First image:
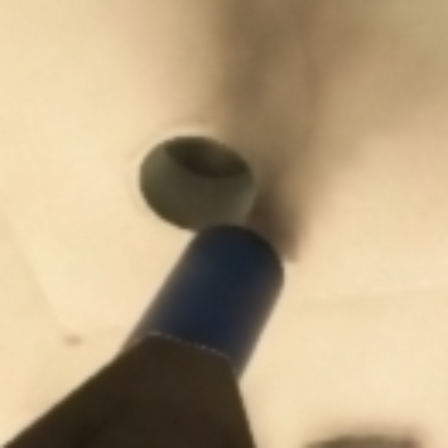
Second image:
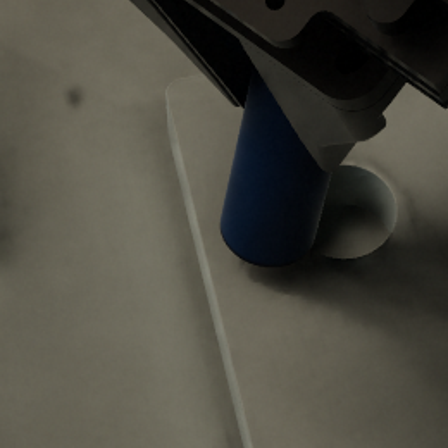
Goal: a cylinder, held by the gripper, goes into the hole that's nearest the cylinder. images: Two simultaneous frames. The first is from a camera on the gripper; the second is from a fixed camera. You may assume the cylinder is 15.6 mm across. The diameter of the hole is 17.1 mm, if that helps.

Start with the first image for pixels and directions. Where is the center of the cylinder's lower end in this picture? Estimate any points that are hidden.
[234, 268]
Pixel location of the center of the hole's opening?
[196, 185]
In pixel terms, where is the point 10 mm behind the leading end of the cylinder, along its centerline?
[213, 307]
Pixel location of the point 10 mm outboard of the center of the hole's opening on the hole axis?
[183, 228]
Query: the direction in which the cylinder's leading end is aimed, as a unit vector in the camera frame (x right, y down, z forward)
[0.27, -0.35, 0.90]
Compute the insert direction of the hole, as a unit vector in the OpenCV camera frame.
[0.12, -0.49, 0.87]
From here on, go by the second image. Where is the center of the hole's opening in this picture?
[343, 211]
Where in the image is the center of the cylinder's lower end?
[267, 229]
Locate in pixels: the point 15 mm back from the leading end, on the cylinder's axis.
[280, 174]
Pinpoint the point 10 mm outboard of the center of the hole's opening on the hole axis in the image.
[344, 182]
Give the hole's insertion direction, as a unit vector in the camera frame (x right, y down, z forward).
[-0.08, 0.50, 0.86]
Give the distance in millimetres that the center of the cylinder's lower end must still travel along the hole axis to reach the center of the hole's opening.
3.4 mm
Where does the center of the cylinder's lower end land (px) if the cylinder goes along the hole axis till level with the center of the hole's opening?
[267, 239]
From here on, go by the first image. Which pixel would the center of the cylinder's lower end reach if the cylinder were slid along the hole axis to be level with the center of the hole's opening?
[238, 253]
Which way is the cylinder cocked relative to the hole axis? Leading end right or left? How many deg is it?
10° right
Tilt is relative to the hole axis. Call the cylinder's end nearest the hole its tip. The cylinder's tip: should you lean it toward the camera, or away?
toward
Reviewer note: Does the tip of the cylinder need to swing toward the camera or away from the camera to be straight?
The tip needs to swing 6° toward the camera.
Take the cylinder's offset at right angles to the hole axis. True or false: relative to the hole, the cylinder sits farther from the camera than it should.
True
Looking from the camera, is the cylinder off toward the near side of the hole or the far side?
Far side
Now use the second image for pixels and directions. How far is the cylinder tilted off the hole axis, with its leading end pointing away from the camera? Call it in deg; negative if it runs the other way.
-8
